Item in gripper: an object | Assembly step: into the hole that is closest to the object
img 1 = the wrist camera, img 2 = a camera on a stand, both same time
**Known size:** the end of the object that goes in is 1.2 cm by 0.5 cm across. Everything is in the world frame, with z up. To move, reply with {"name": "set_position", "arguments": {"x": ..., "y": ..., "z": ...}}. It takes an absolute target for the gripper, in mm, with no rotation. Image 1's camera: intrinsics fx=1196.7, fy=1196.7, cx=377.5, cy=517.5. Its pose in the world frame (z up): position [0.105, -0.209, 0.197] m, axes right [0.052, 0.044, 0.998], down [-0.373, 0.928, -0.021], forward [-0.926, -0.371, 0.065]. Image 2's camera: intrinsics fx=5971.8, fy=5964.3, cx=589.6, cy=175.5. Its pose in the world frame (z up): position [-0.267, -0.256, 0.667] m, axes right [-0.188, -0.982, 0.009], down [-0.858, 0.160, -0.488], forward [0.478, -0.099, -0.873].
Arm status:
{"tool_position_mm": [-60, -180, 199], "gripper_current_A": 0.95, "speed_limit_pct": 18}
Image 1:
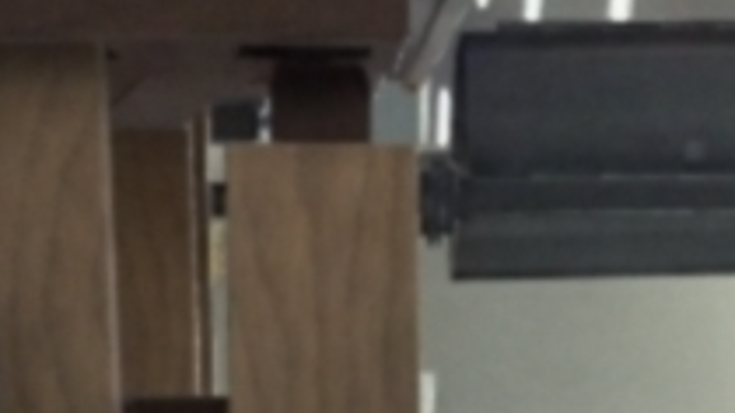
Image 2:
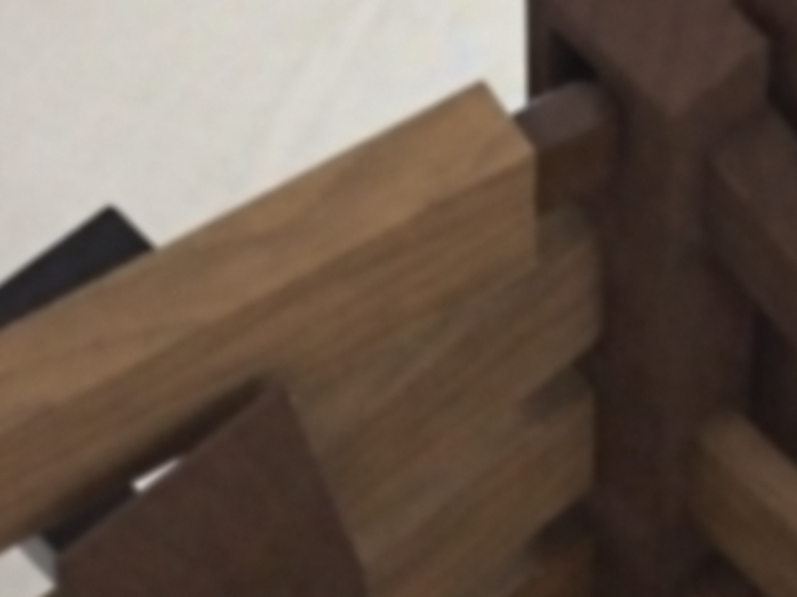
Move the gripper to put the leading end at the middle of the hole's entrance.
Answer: {"name": "set_position", "arguments": {"x": -55, "y": -178, "z": 197}}
